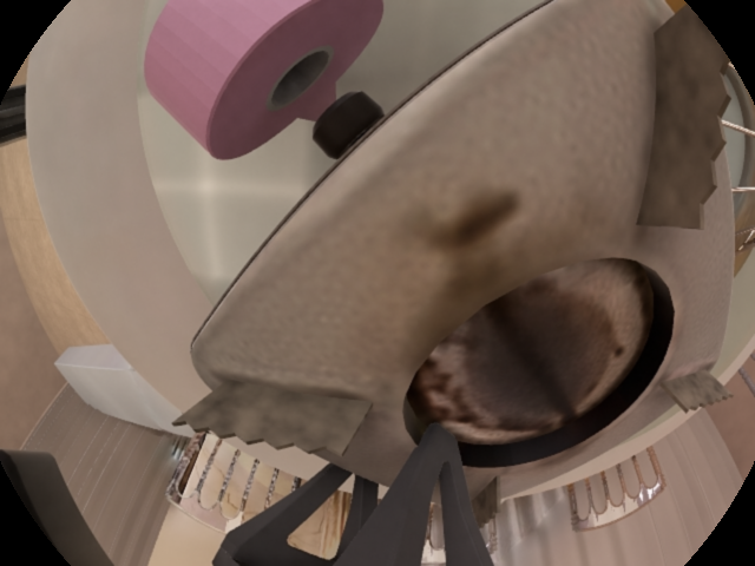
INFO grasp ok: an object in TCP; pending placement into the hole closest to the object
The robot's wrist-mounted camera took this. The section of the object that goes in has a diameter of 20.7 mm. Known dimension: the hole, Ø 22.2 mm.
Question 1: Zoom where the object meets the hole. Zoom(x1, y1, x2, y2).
zoom(210, 40, 490, 320)
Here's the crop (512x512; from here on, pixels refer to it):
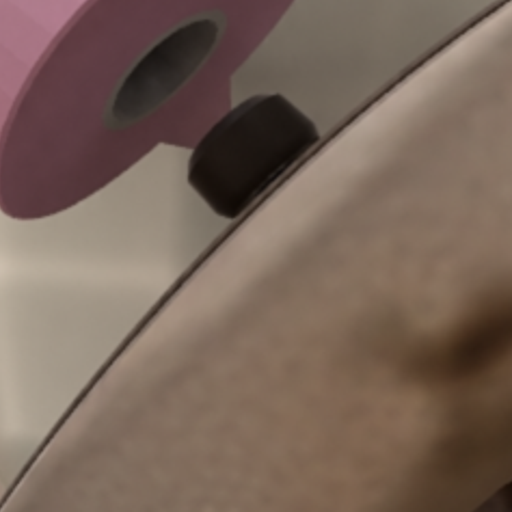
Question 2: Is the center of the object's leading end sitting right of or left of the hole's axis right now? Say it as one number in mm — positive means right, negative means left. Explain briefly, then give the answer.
Leading end at [225, 129], hole at [165, 71]
Gap along the axis ≈ 15.0 mm
Pushed straight in, it lands at [160, 70]
Its miss has a component of 3.3 px left
Scale that way ≈ 6.29 px/mm
Offset = 3.3 / 6.29 = 0.5 mm
So: -0.5
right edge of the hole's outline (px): [216, 23]
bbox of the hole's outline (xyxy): [112, 19, 217, 121]
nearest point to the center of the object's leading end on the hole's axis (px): [229, 129]
